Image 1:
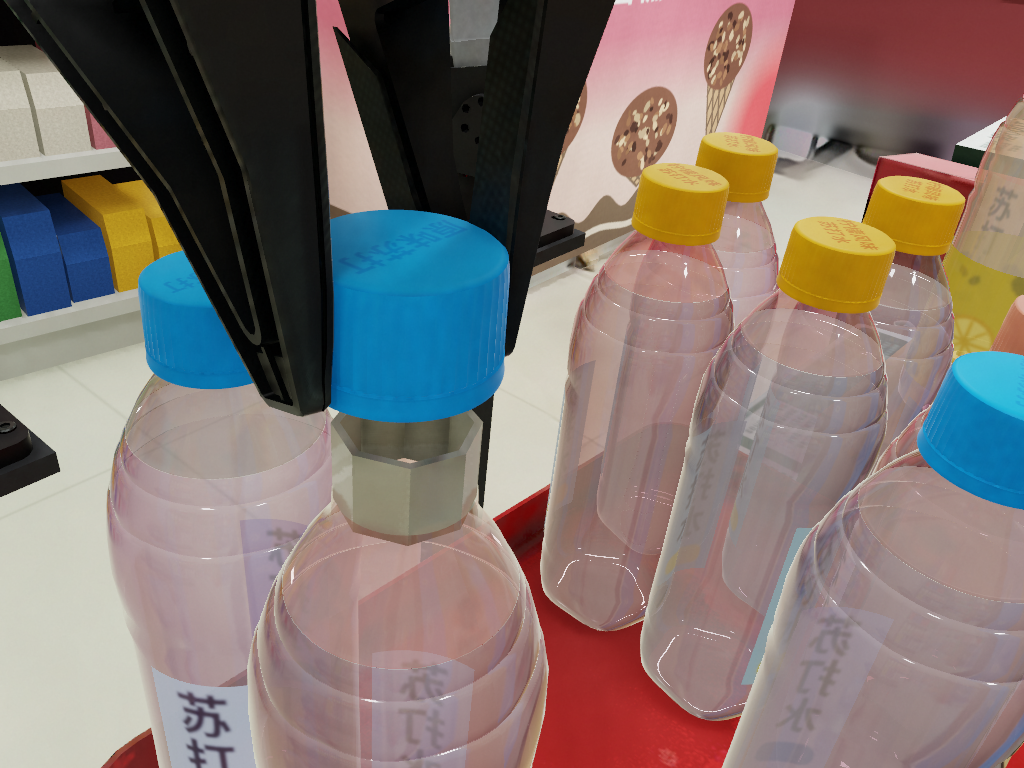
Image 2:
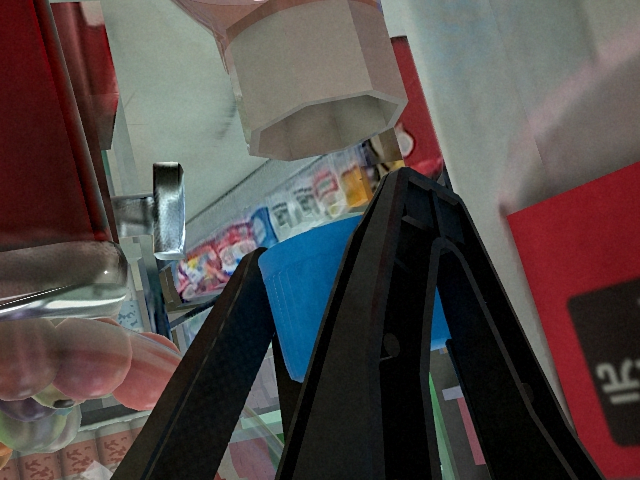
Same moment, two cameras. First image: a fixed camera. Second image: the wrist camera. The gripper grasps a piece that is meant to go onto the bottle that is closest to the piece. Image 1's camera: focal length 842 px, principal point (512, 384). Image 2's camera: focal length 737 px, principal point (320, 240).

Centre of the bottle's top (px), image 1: (407, 422)
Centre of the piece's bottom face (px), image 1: (401, 364)
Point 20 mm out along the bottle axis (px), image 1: (411, 318)
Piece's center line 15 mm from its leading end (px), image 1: (403, 274)
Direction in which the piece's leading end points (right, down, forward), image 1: [-0.09, 0.85, 0.52]
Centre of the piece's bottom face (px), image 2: (354, 238)
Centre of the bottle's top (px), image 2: (326, 128)
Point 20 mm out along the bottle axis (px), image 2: (360, 254)
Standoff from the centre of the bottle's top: 16.0 mm
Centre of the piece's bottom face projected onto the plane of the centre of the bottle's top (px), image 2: (329, 144)
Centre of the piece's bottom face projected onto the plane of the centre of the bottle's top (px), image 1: (399, 448)
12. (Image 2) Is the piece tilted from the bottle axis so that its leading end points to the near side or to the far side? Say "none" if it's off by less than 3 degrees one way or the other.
none
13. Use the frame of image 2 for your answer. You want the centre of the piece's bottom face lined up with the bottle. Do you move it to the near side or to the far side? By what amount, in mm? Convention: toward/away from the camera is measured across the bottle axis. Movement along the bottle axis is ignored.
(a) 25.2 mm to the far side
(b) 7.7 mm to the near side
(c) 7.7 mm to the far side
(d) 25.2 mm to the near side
b
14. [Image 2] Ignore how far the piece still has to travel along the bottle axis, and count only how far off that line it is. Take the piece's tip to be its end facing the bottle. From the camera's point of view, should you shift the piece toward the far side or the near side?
The near side
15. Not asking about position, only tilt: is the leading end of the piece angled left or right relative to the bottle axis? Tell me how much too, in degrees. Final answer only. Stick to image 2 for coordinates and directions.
0 degrees
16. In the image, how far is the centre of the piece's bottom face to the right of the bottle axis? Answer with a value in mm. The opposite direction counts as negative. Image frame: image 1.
-1.2
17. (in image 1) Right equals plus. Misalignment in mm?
-1.2 mm
